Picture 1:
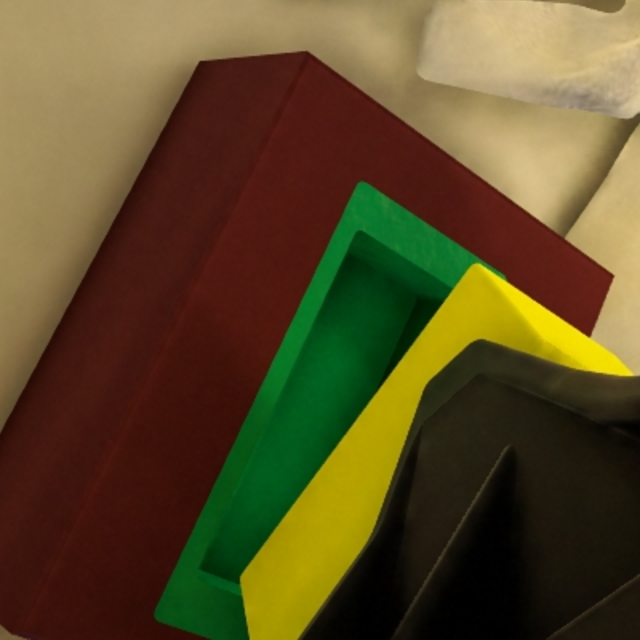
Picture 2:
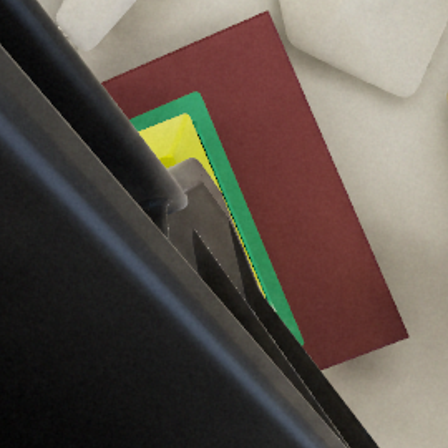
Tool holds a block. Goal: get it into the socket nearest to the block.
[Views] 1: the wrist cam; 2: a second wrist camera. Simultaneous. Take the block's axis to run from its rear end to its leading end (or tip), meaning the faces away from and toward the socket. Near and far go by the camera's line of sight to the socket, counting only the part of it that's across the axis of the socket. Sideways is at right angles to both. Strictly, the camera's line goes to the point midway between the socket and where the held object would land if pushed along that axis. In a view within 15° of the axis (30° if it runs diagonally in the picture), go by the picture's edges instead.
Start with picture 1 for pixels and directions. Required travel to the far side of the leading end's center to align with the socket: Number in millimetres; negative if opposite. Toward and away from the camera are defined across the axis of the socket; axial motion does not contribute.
1
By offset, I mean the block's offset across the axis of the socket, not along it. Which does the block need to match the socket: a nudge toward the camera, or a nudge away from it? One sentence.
It needs a nudge away from the camera.
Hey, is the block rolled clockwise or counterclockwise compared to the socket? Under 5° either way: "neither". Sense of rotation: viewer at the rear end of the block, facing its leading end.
neither
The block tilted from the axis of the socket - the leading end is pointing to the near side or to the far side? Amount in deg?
Far side, 17°
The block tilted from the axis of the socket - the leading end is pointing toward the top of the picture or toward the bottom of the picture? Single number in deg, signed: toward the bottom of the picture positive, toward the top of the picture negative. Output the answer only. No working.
-21
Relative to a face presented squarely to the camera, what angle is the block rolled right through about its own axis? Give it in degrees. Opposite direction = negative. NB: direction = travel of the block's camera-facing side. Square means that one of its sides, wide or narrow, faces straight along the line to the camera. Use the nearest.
-29
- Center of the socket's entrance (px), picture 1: (349, 430)
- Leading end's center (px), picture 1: (431, 463)
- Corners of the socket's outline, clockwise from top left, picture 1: (357, 227), (480, 305), (340, 632), (193, 578)
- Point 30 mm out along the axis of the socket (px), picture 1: (462, 466)
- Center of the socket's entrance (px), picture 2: (185, 242)
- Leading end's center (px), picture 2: (178, 245)
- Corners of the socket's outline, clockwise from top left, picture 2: (93, 162), (196, 119), (281, 324), (174, 365)
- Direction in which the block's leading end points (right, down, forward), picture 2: [0.18, -0.41, 0.90]
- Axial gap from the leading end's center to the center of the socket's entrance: 24 mm
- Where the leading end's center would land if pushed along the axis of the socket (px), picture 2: (183, 247)
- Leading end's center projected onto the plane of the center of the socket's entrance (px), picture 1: (341, 434)
